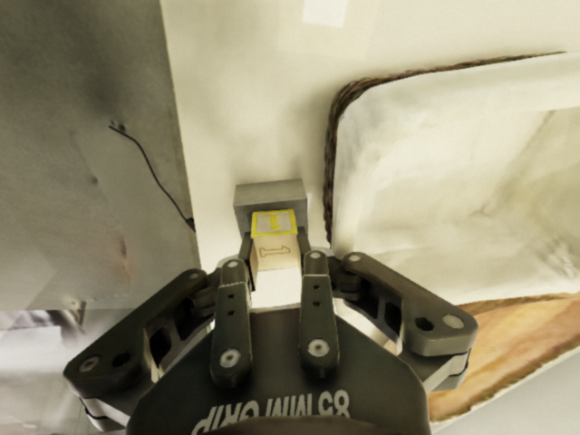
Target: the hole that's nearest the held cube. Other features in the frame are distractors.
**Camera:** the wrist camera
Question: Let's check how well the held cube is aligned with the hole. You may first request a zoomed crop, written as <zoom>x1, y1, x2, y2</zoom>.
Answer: <zoom>230, 170, 330, 270</zoom>
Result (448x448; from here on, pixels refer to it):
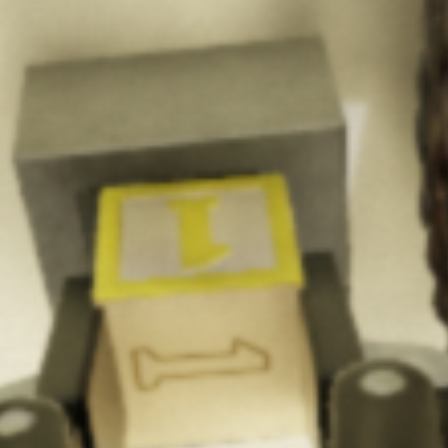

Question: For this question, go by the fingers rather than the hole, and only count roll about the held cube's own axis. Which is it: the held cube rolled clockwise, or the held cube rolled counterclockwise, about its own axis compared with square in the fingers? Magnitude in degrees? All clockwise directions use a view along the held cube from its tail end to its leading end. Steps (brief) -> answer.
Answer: Across its leading end, its midline runs from (110, 261) to (287, 247)
Square in the fingers, that would run from (110, 262) to (287, 245)
So it's rolled about 1° clockwise
Answer: Clockwise, 1°

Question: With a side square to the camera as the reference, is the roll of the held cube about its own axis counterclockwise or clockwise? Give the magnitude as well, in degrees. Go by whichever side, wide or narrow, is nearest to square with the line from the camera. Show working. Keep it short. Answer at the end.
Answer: Across its leading end, its midline runs from (110, 261) to (287, 247)
Square to the camera, that would run from (109, 258) to (287, 250)
So it's rolled about 2° counterclockwise
Answer: Counterclockwise, 2°

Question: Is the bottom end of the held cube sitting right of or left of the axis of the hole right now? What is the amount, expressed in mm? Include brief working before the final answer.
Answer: Leading end at (199, 254), hole at (178, 252)
Gap along the axis ≈ 2.9 mm
Pushed straight in, it lands at (198, 243)
Its miss has a component of 20.2 px right
Scale that way ≈ 5.81 px/mm
Offset = 20.2 / 5.81 = 3.5 mm
Answer: Right, 3.5 mm
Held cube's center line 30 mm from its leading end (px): (204, 372)
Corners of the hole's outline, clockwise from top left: (73, 189), (261, 169), (273, 309), (102, 328)
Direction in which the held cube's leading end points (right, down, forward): [-0.08, -0.55, 0.83]
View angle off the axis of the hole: 40°
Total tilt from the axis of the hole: 4°
